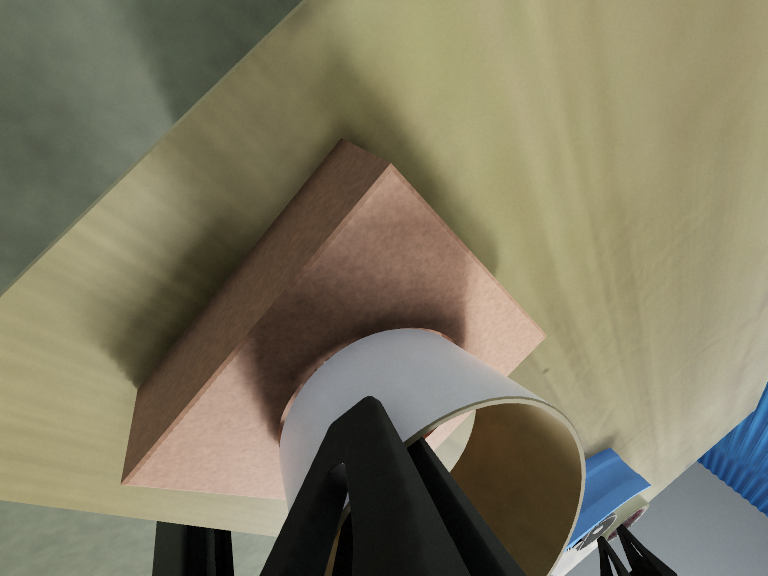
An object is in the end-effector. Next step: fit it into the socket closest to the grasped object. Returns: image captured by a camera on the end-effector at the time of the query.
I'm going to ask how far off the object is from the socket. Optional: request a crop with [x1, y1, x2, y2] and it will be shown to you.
[190, 216, 550, 576]
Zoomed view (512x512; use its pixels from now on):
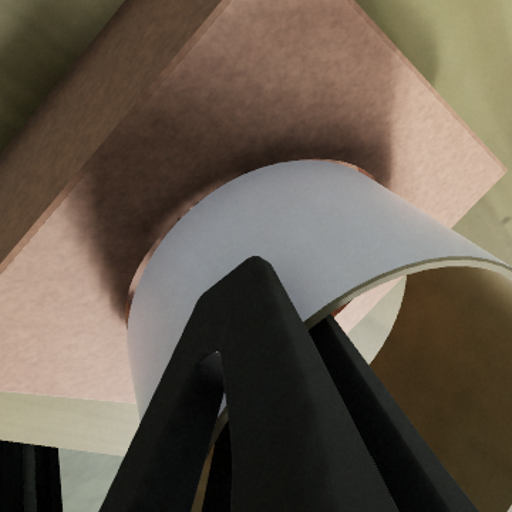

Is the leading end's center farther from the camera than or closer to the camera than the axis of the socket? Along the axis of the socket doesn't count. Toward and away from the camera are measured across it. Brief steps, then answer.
Leading end at (285, 306), socket at (271, 276)
Gap along the axis ≈ 12.7 mm
Pushed straight in, it lands at (266, 269)
Its miss has a component of 8.2 px closer to the camera
Scale that way ≈ 2.11 px/mm
Offset = 8.2 / 2.11 = 3.9 mm
Final answer: Closer

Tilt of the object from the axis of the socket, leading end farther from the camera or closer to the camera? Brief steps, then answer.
If it were straight, the object would be seen about 59° from end-on
It's seen about 43° from end-on
Its back end leans 59 - 43 = 16° closer to the camera, so its leading end points farther from the camera
Final answer: Farther
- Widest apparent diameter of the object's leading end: 319 px
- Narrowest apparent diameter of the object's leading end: 241 px
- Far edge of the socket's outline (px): (304, 339)
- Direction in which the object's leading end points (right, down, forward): [-0.39, -0.22, 0.89]
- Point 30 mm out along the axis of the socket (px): (322, 371)
